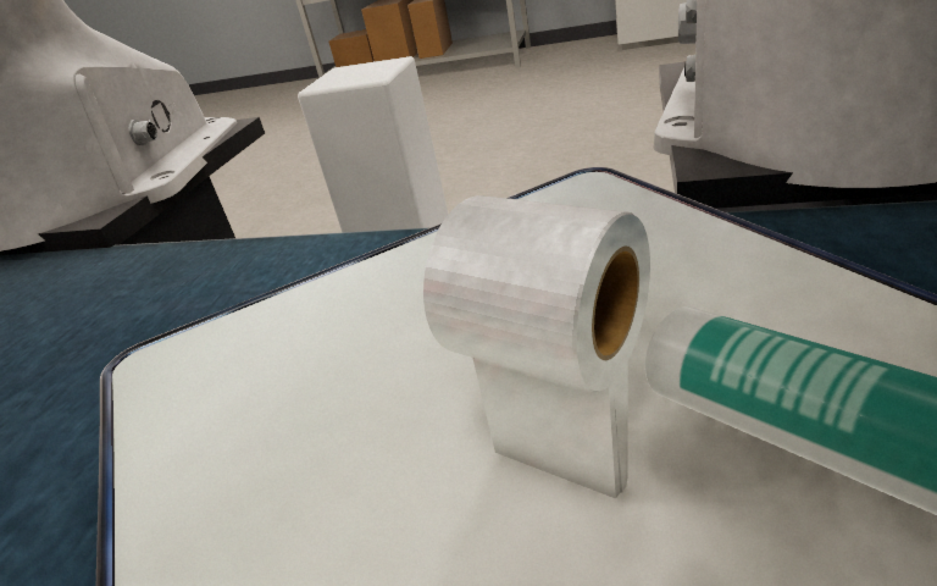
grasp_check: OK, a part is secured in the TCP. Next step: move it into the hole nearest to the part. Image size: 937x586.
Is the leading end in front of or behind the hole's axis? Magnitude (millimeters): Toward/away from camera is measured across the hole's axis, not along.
behind, 4 mm
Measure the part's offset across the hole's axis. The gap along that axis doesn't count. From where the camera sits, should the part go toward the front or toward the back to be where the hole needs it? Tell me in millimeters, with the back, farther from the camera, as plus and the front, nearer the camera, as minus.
-4 mm
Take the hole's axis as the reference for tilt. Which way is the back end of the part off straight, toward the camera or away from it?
Toward the camera, by 19°.
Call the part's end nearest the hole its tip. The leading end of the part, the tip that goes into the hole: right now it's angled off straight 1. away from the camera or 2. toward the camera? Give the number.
1
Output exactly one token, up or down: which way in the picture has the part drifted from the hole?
down
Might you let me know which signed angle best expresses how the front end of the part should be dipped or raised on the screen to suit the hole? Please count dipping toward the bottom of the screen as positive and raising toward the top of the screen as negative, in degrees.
+5°
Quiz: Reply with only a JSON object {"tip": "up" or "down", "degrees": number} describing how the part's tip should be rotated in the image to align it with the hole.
{"tip": "down", "degrees": 5}
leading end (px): (674, 350)
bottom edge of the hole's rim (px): (605, 355)
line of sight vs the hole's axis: 69 degrees
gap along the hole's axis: 11 mm
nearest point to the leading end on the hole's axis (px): (676, 315)
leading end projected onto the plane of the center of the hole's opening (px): (616, 337)
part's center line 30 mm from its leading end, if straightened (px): (867, 395)
